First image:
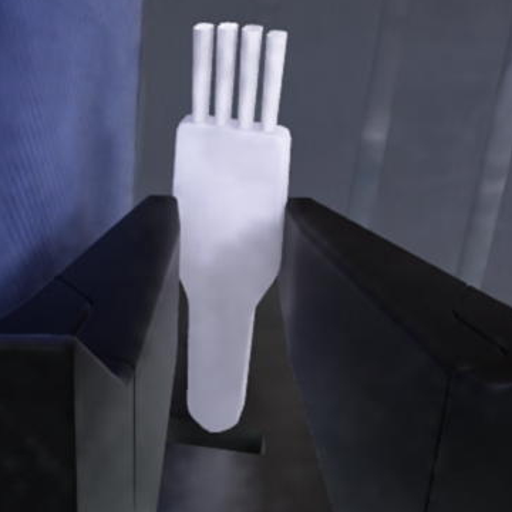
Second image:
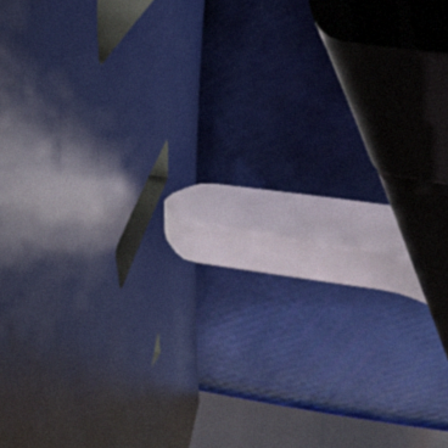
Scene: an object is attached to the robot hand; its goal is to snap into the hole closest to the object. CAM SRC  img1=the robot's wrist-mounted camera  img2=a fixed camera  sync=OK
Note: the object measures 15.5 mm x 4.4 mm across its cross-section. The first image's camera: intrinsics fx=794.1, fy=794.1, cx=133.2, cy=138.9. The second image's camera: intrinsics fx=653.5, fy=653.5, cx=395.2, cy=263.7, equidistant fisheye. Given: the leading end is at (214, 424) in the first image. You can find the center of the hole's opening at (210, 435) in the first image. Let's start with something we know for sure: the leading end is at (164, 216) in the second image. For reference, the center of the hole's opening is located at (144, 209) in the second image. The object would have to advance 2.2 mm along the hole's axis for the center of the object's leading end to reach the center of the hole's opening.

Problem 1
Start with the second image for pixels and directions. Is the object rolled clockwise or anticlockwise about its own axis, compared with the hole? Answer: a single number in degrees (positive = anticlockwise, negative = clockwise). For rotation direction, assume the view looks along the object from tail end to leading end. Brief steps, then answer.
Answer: Across its leading end, its midline runs from (164, 196) to (165, 236)
Matched to the hole, that would run from (163, 198) to (166, 233)
So it's rolled about 11° clockwise
Final answer: -11

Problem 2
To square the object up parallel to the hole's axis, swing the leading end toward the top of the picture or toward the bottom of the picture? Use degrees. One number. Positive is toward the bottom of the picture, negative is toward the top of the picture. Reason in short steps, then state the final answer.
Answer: Leading end at (164, 216)
20 mm back along its center line: (373, 244)
If it were straight, that would be at (371, 251)
The difference has a component of 7.7 px toward the top of the picture
At about 10.61 px/mm, that's 7.7 / 10.61 = 0.7 mm
Its tail end leans asin(0.7 / 20) = 2° that way, so its leading end points toward the bottom of the picture
Final answer: -2

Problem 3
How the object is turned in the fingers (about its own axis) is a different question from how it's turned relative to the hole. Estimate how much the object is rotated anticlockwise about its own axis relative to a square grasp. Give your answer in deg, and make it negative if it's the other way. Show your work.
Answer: Across its leading end, its midline runs from (164, 196) to (165, 236)
Square in the fingers, that would run from (162, 201) to (166, 230)
So it's rolled about 19° clockwise
Final answer: -19
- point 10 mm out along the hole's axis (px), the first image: (214, 381)
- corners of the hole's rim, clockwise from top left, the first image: (159, 416), (264, 430), (264, 455), (155, 440)
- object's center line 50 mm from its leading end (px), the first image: (234, 120)
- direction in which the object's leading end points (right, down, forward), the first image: [-0.01, 0.93, 0.38]
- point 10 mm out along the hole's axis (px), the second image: (245, 227)
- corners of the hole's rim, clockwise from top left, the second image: (167, 137), (168, 178), (120, 292), (114, 250)
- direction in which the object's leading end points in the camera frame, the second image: [-0.98, -0.13, -0.13]
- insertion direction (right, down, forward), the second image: [-0.98, -0.17, -0.14]
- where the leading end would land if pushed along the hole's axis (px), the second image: (142, 212)
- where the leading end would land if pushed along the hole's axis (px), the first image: (213, 436)
